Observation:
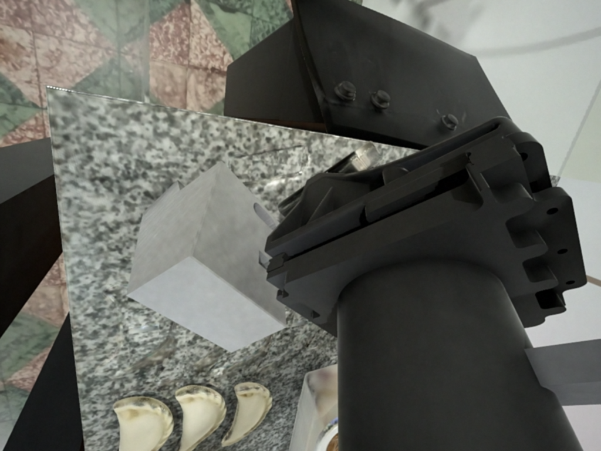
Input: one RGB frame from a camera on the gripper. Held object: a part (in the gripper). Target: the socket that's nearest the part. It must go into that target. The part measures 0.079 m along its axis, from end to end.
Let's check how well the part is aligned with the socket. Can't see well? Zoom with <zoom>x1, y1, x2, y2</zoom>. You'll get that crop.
<zoom>200, 100, 390, 290</zoom>
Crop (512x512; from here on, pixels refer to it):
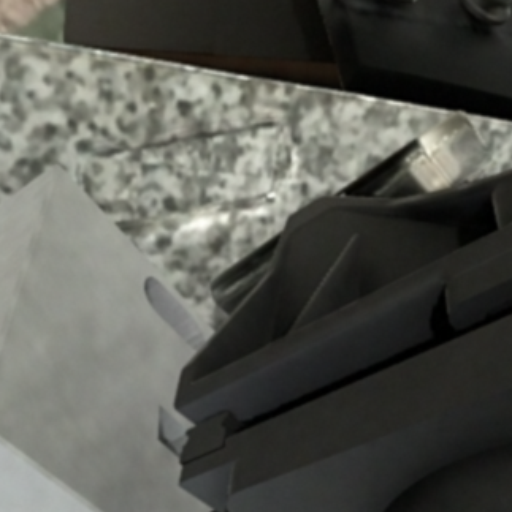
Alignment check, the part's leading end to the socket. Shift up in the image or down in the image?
Up
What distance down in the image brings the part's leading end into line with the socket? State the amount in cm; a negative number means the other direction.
-0.75
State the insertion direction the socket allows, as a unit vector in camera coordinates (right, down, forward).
[-0.83, 0.48, 0.28]
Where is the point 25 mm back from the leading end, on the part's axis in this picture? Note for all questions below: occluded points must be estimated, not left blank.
(306,264)
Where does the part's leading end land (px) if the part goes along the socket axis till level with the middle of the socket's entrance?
(197,334)
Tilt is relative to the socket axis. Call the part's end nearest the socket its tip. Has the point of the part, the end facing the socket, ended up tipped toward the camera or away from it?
Away from it
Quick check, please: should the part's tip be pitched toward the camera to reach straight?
Yes
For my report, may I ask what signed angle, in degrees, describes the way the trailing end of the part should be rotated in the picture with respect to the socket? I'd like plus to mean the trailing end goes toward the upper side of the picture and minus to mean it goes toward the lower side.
-3°
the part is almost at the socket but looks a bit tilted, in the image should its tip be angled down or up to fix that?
its tip should be angled up.
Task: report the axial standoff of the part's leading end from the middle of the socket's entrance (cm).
1.31
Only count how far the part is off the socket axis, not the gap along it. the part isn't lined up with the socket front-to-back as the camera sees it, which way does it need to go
forward, toward the camera
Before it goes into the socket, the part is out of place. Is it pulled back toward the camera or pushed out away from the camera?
Pushed out
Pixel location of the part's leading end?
(235,311)
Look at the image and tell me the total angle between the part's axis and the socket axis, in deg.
7
